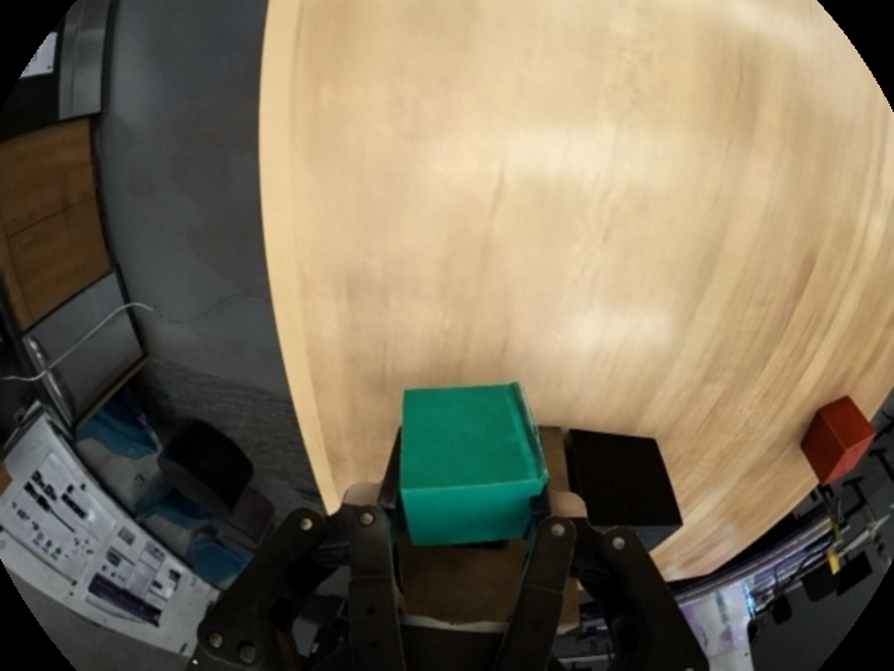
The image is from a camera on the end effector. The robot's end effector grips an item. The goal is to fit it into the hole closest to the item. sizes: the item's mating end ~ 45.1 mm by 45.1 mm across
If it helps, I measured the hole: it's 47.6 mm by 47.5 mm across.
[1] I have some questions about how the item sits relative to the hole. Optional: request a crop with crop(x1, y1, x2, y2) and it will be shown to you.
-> crop(380, 380, 610, 610)
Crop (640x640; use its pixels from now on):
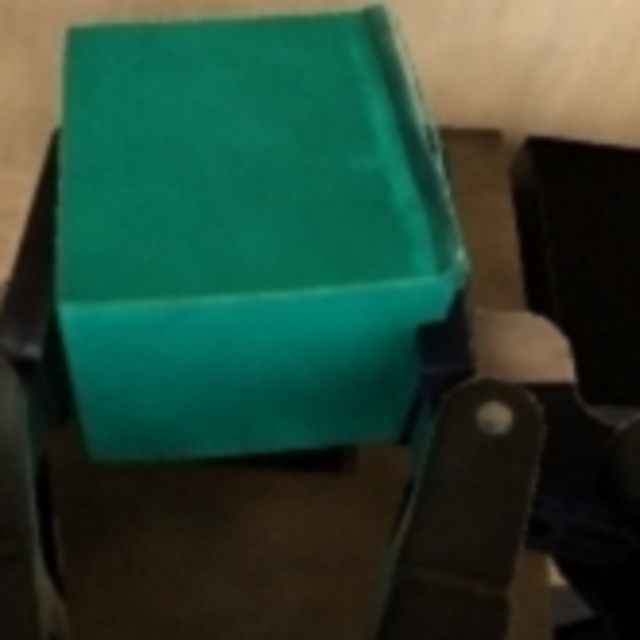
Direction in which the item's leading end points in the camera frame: [0.00, 0.84, 0.54]

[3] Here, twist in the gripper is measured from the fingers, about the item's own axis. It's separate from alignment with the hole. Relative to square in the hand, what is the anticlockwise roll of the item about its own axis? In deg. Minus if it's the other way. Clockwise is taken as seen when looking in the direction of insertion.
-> +9
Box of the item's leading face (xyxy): [89, 200, 405, 463]
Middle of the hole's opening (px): (232, 343)
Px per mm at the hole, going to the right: 5.7
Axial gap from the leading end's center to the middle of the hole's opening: 20.9 mm

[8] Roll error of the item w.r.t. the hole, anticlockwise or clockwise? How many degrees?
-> 11 degrees anticlockwise
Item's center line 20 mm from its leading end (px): (239, 252)
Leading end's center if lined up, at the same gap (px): (238, 280)
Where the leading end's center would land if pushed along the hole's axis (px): (229, 384)

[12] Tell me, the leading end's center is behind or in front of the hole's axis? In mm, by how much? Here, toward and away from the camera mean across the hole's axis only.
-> 8.2 mm in front

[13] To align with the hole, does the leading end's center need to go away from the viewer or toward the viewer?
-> Away
